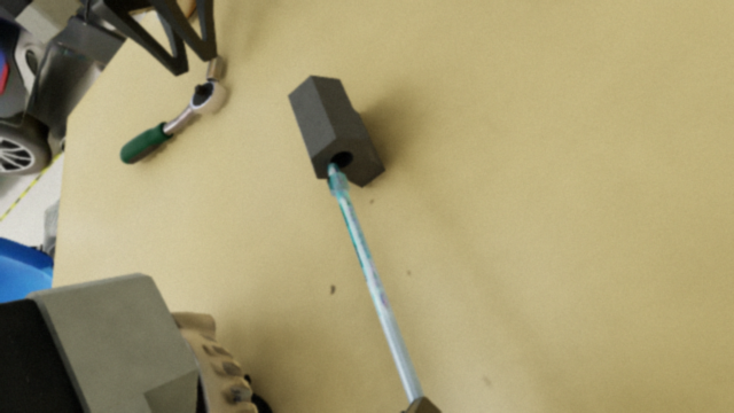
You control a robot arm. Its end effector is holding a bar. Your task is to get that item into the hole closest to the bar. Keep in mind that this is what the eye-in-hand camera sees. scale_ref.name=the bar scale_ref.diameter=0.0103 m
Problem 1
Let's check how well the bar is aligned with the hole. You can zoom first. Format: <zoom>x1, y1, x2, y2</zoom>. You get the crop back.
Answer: <zoom>270, 120, 390, 240</zoom>
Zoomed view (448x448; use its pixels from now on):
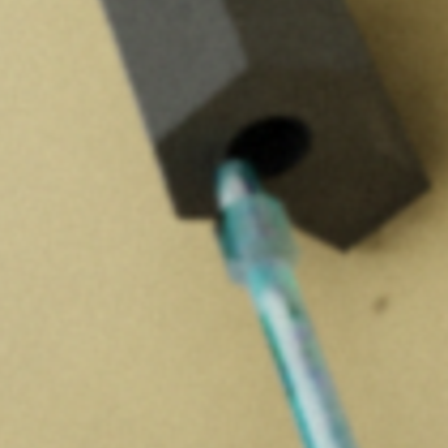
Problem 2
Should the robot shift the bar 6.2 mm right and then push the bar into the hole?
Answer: Not yet. Swing the bar's tail end 5 deg to the far side, pivoting on its leading end. Then make that move, and push it straight in.
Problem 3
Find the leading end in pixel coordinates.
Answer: [231, 172]
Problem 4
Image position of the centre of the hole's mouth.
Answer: [269, 148]
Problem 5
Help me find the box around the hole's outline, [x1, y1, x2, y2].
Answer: [225, 116, 312, 179]
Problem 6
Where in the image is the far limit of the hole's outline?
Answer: [279, 174]
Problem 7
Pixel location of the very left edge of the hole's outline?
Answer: [226, 165]
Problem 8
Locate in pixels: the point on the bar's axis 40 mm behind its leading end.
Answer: [309, 387]
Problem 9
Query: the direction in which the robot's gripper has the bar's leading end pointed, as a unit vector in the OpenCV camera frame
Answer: [-0.30, -0.73, 0.61]
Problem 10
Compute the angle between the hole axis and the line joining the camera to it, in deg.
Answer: 51 deg
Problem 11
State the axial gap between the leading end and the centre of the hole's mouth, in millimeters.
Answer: 1.8 mm
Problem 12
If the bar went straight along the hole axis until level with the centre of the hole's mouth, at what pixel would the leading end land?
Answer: [227, 162]
